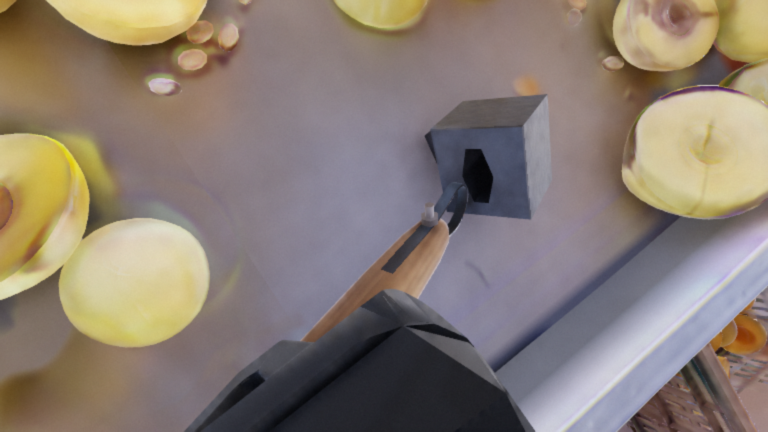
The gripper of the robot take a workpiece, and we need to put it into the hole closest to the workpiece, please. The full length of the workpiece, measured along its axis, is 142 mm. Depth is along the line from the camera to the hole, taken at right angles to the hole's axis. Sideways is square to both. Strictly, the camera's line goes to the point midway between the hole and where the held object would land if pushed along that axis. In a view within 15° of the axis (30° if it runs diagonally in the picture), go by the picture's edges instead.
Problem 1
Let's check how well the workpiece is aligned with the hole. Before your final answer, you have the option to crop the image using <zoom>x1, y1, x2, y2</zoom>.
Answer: <zoom>380, 130, 570, 320</zoom>
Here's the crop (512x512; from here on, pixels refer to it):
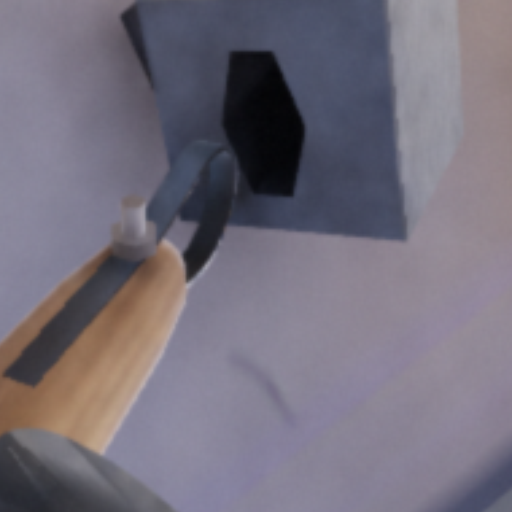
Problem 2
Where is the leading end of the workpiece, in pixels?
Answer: [225, 172]
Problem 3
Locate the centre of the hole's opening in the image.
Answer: [262, 126]
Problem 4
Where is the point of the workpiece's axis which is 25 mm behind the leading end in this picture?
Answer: [151, 266]
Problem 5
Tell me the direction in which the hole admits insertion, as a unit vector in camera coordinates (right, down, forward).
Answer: [0.53, -0.53, 0.66]
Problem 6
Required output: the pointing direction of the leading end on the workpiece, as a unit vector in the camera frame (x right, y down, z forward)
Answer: [0.52, -0.53, 0.66]
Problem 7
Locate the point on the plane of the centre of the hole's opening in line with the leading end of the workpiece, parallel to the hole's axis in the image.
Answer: [233, 162]
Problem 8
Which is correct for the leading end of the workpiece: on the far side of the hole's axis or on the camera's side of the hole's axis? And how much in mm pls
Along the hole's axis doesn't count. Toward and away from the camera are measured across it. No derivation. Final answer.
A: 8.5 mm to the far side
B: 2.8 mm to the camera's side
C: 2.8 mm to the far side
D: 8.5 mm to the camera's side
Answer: A
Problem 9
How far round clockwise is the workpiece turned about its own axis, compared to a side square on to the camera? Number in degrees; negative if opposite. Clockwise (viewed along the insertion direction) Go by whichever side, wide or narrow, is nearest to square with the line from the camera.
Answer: -29
